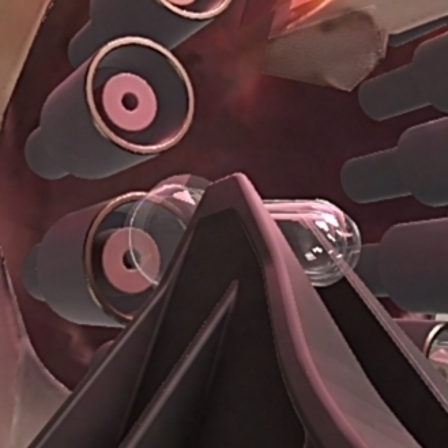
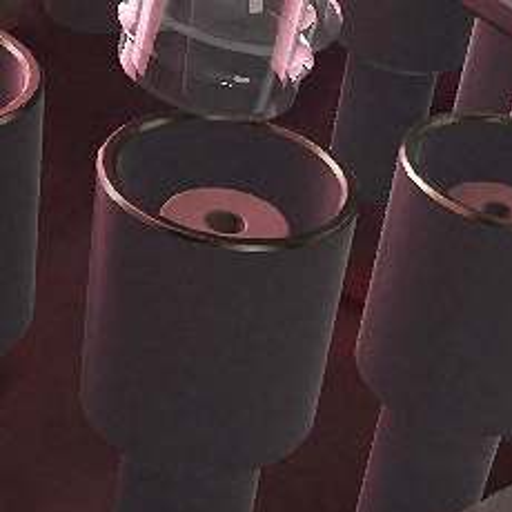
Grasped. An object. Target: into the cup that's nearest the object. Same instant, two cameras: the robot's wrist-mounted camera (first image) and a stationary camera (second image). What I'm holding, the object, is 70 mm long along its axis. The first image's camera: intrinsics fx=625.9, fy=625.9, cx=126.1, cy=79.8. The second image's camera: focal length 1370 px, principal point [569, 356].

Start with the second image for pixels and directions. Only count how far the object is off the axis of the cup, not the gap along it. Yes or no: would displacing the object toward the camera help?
No

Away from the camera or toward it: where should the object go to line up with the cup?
Away from it

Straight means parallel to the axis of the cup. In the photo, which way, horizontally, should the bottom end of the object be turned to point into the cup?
Right

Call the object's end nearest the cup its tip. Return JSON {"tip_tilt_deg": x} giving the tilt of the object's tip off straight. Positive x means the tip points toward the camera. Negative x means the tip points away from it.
{"tip_tilt_deg": -2}

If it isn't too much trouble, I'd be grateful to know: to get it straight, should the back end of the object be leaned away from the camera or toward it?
Away

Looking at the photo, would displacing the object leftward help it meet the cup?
No

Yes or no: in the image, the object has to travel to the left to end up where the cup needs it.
No

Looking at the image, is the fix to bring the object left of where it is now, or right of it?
The fix is to bring it right.
